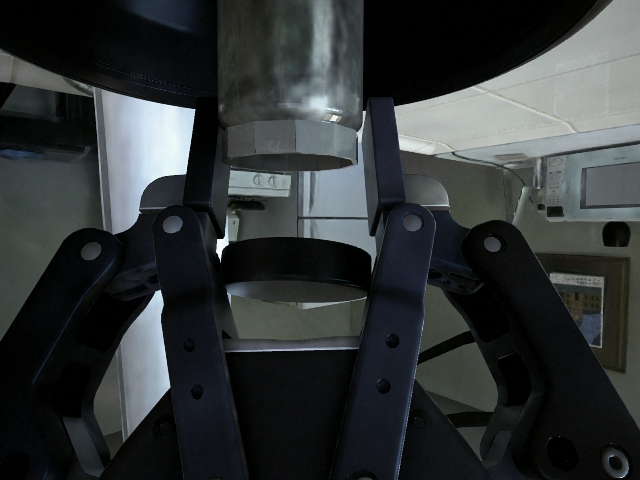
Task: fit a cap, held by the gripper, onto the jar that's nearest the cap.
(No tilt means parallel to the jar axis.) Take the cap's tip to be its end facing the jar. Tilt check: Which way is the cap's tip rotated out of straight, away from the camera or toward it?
The tip is rotated 18° away from the camera.
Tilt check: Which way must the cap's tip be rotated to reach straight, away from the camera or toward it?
The tip must be rotated 18° toward the camera.
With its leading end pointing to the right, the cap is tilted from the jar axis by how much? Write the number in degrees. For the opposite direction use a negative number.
3
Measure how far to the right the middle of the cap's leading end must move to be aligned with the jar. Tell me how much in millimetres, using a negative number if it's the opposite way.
-1.7
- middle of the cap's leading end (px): (297, 256)
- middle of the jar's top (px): (291, 163)
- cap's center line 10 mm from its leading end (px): (295, 289)
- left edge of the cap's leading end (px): (222, 253)
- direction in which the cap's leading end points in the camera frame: [0.03, -0.96, 0.27]
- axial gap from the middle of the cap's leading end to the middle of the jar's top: 27.2 mm
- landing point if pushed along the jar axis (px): (297, 166)
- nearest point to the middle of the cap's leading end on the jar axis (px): (291, 258)
